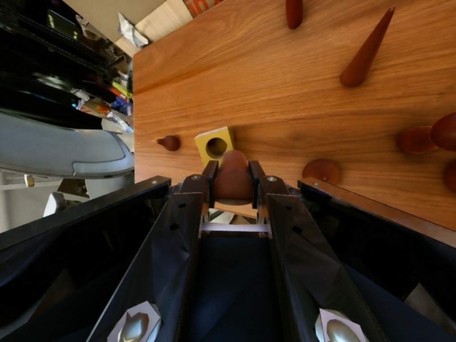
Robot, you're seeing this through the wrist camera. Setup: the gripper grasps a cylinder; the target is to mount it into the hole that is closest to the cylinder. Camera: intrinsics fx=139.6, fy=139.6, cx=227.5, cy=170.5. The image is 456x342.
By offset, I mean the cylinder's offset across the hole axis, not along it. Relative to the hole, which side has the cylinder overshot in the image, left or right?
Right
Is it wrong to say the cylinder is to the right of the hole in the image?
No
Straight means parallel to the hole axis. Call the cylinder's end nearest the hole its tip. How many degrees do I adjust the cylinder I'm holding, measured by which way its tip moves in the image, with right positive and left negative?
-5°
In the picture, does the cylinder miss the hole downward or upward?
It misses downward in the picture.
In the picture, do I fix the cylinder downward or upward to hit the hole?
Fix it upward in the picture.
